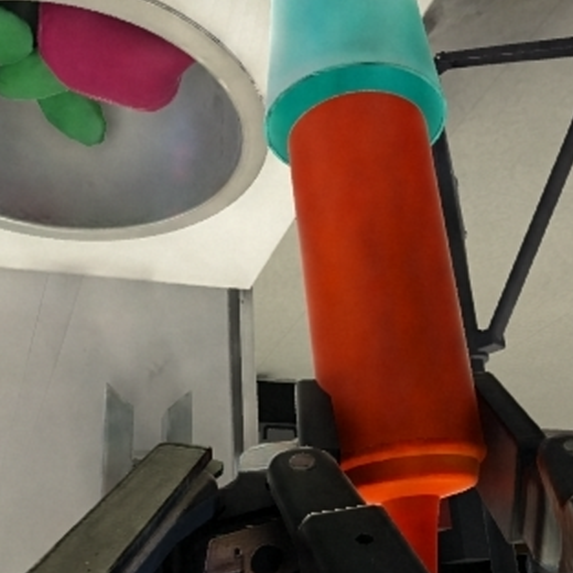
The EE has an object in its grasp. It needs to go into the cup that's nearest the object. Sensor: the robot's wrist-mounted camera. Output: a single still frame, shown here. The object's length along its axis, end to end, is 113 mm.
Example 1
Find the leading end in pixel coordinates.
(356, 135)
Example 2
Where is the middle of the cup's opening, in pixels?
(355, 127)
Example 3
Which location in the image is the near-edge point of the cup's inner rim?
(348, 66)
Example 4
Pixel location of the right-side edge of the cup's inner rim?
(443, 115)
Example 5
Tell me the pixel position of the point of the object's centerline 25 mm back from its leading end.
(368, 219)
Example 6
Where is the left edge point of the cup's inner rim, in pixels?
(269, 139)
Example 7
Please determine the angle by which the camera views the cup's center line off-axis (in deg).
53
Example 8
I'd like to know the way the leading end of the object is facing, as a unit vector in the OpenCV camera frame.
[-0.09, -0.93, 0.37]
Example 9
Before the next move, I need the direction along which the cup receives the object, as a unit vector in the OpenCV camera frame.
[-0.05, -0.93, 0.36]
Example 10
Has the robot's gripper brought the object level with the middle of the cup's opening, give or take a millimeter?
no
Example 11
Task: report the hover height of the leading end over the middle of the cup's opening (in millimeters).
5.8
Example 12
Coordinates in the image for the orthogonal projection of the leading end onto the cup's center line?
(356, 145)
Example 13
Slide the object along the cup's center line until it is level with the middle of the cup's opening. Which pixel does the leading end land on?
(354, 117)
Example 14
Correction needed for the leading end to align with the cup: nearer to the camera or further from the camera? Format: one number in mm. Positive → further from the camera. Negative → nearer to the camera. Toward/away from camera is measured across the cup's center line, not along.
4.3
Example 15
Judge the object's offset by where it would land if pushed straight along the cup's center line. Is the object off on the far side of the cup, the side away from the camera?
No
